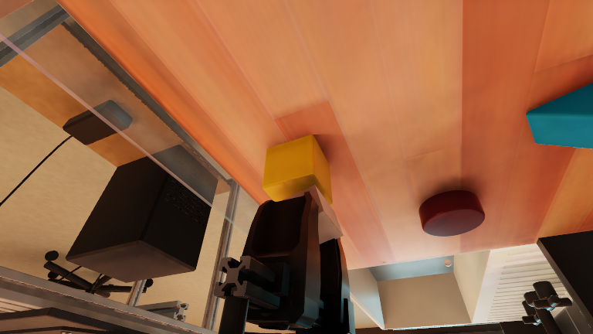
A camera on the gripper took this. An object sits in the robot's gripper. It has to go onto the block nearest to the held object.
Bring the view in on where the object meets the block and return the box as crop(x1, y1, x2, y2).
crop(220, 140, 350, 270)
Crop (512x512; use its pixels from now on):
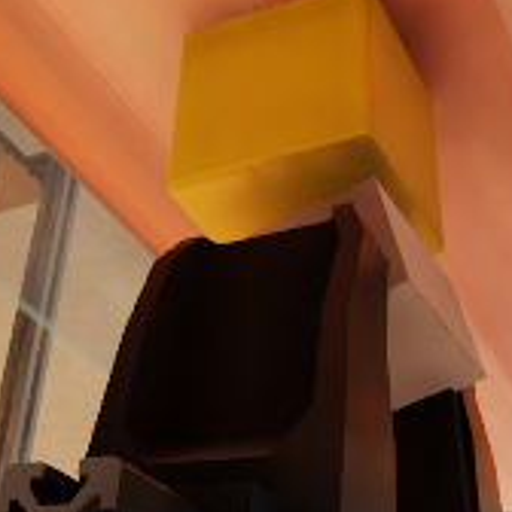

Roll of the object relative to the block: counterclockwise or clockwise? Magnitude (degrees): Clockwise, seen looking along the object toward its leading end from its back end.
Counterclockwise, 1°

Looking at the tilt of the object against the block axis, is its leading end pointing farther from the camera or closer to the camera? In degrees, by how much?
Farther, 2°

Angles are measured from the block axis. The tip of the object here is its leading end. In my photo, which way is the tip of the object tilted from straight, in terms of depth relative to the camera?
Away from the camera

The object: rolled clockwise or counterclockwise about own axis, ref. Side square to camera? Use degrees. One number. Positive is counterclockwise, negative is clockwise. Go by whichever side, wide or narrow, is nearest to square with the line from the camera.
16

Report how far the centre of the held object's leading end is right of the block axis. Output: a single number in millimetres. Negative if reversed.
1

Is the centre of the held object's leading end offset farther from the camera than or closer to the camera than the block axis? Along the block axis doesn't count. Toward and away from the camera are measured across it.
Closer

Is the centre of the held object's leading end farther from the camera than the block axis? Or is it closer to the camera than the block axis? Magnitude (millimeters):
Closer, 3 mm
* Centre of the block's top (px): (309, 224)
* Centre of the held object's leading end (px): (313, 280)
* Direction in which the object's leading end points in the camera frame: [-0.22, -0.72, 0.66]
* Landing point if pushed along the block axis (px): (314, 211)
